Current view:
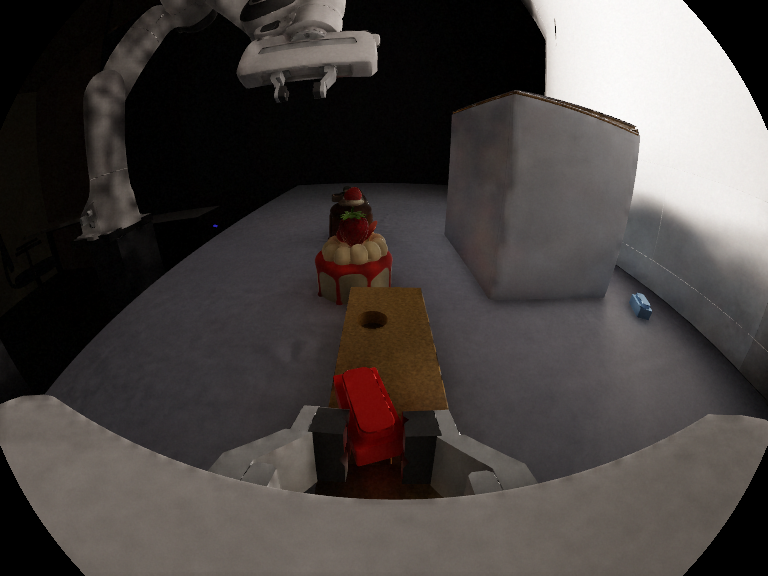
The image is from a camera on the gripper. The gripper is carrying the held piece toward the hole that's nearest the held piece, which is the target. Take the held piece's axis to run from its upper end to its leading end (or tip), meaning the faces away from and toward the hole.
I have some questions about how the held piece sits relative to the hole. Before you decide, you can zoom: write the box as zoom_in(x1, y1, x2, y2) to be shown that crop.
zoom_in(290, 380, 450, 540)
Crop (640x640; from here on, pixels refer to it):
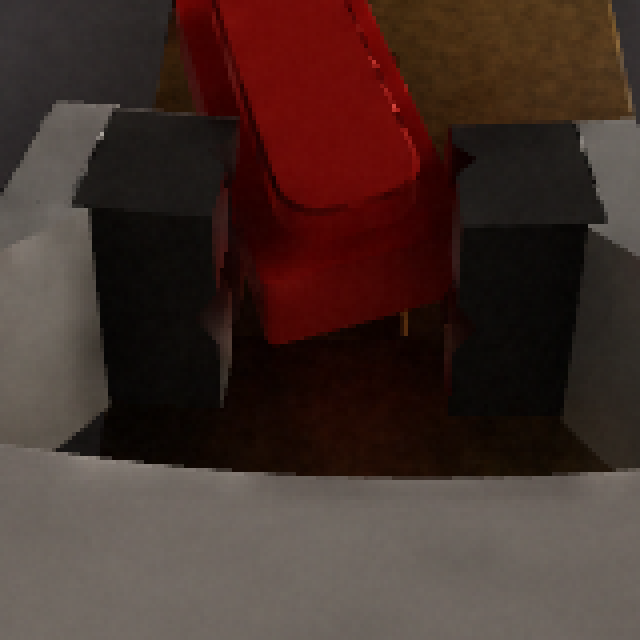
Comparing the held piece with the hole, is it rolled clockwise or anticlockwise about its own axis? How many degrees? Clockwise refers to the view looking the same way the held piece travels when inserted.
19 degrees anticlockwise
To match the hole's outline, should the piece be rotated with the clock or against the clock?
with
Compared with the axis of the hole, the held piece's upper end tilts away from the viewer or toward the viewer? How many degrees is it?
1 degree toward
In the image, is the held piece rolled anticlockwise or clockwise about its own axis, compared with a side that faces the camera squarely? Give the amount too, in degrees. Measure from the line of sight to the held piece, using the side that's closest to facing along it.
14 degrees anticlockwise
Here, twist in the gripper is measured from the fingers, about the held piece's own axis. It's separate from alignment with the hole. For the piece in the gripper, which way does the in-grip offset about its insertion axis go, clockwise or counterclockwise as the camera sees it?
counterclockwise
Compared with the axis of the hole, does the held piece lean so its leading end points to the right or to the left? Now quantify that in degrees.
0 degrees
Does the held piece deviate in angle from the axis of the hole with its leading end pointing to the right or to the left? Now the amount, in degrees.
0 degrees
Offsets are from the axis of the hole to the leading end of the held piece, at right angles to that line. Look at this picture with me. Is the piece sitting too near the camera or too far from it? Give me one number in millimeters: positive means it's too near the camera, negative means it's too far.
+4 mm
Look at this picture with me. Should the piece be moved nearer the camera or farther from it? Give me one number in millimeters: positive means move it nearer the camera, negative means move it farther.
-4 mm
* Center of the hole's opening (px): (307, 183)
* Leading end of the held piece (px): (310, 168)
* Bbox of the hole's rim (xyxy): [196, 50, 407, 340]
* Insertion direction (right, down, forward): [-0.01, 0.88, 0.47]
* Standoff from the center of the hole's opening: 8 mm
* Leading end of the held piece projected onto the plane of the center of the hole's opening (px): (313, 218)
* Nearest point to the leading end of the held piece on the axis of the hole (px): (305, 132)
